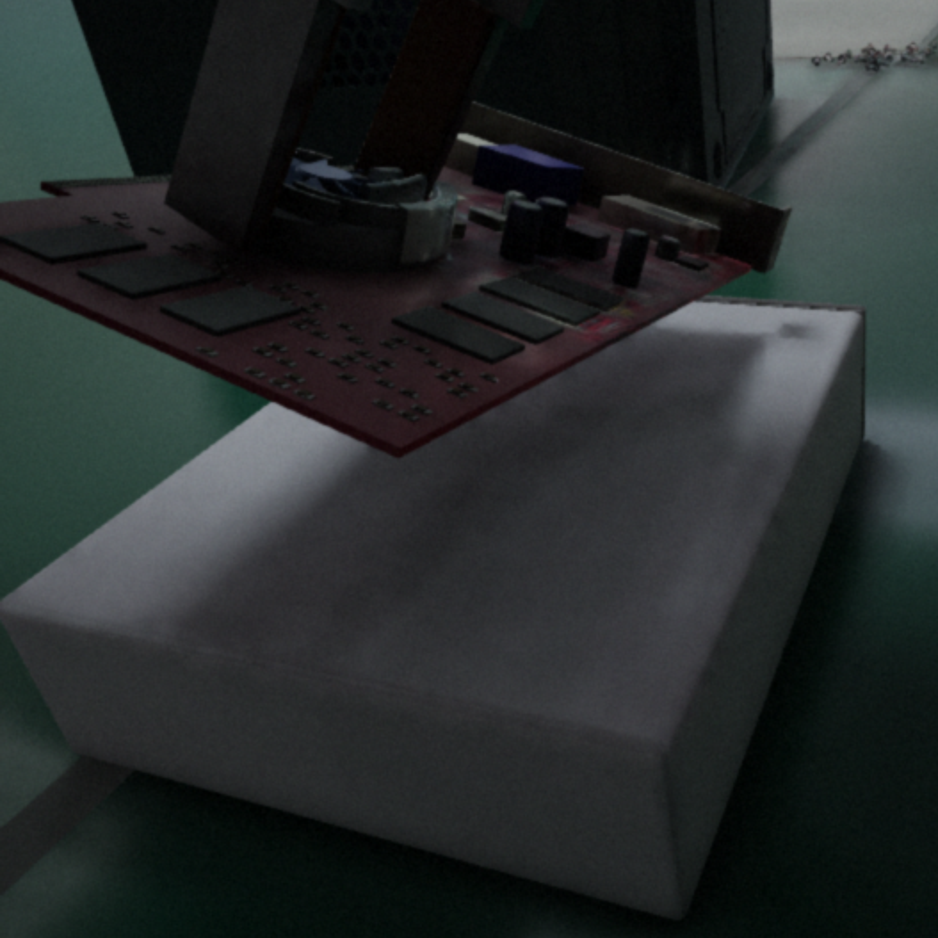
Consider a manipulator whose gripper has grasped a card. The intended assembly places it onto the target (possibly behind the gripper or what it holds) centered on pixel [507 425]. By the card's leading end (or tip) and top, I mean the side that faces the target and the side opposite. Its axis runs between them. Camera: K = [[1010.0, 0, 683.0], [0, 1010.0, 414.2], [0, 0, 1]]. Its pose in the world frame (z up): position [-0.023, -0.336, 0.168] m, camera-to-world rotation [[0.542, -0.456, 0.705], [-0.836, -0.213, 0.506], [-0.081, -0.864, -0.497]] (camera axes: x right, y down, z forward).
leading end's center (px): (437,247)
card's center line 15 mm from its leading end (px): (449,180)
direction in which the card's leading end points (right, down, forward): [-0.26, 0.89, 0.38]
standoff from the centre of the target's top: 49.0 mm
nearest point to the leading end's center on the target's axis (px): (471,236)
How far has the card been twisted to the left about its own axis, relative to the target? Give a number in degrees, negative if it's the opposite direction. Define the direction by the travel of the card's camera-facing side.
1
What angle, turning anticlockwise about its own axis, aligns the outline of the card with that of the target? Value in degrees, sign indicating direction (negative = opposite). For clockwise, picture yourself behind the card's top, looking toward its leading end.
1
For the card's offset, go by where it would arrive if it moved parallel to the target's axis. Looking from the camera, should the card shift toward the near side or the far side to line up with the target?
Far side
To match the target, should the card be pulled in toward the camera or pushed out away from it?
Pushed out
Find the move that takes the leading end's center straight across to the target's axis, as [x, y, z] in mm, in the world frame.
[8.0, -2.6, 0.0]
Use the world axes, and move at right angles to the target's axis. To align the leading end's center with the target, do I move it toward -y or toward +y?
-y
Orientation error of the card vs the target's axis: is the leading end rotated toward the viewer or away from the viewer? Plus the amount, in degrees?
toward, 1°
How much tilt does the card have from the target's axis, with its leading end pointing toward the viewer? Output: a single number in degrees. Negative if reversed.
1
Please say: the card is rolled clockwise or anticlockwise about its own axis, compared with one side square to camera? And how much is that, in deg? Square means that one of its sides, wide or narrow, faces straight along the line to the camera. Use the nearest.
clockwise, 30°
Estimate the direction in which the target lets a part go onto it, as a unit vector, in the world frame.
[0.00, 0.00, -1.00]
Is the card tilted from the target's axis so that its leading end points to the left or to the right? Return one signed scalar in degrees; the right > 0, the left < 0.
-21
